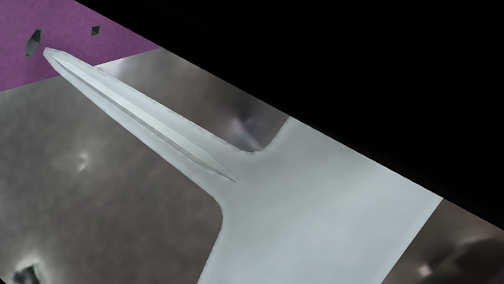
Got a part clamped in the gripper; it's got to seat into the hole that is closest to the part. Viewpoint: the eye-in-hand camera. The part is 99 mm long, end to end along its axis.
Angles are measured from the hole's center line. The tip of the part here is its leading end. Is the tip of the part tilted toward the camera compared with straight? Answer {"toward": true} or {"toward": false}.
{"toward": true}

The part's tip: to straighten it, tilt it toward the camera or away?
Away, by 4°.

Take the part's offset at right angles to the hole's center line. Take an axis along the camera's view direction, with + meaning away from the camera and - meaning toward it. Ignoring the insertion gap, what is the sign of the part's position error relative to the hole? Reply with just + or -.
-

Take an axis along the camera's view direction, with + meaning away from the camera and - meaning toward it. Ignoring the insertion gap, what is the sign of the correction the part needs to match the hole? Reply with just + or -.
+

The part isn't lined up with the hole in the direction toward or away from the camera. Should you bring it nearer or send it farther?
Farther
